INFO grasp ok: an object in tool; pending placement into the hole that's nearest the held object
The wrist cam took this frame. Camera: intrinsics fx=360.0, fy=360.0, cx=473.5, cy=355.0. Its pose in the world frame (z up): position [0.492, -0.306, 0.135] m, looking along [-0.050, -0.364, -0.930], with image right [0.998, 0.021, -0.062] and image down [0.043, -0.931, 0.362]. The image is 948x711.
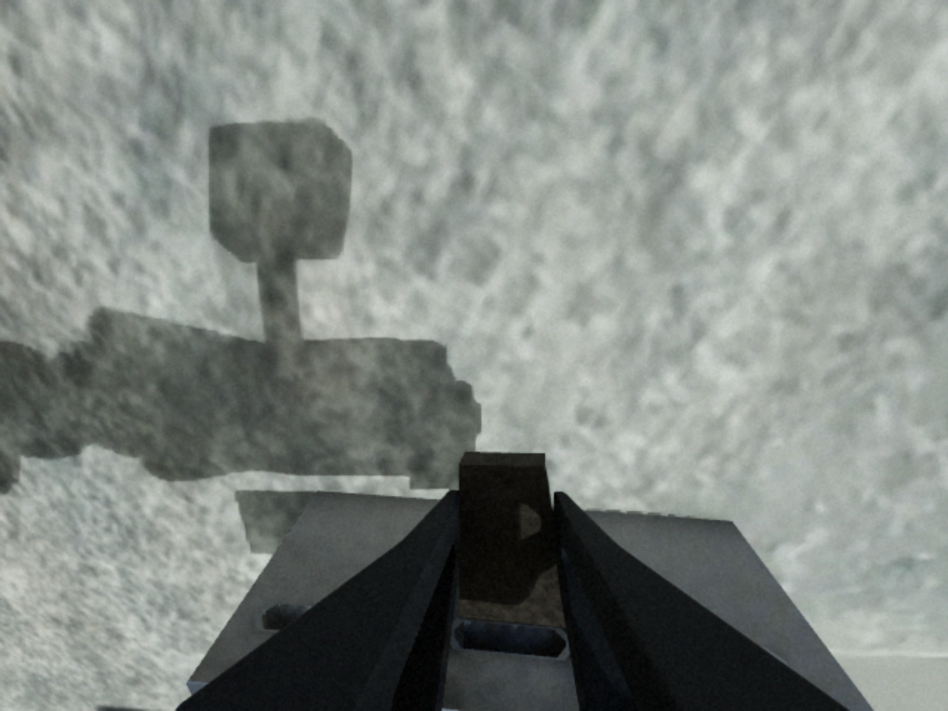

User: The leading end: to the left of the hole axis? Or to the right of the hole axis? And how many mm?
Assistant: 0.3 mm right

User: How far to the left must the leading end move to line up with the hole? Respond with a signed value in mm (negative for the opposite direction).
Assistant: 0.3

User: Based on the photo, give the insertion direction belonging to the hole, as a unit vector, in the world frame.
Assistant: [0.00, -1.00, 0.00]

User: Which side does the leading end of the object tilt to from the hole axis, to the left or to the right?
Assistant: Right

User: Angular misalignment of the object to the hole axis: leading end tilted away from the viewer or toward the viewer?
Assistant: Toward

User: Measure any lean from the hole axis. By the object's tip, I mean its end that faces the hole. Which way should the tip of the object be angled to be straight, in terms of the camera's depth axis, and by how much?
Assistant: Away from the camera, 9°

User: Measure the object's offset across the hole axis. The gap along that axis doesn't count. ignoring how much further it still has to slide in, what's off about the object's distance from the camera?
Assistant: it's too far

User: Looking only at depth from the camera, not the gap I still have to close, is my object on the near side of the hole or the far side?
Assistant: It's on the far side.

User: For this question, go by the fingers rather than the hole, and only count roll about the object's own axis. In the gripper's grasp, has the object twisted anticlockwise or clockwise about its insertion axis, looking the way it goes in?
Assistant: Clockwise

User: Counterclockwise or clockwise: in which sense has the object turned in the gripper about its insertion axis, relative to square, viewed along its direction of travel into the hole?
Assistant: Clockwise

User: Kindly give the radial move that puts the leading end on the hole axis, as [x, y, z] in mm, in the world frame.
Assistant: [-0.4, 0.0, 0.7]
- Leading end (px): (512, 621)
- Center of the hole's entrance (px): (509, 638)
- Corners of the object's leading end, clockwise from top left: (460, 613), (566, 625), (566, 629), (459, 617)
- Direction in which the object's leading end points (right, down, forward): [0.06, 0.98, 0.20]
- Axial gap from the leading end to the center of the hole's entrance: 7.6 mm
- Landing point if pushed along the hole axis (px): (510, 636)
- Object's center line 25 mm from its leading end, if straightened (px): (517, 564)
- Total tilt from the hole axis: 11°
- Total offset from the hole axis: 0.8 mm
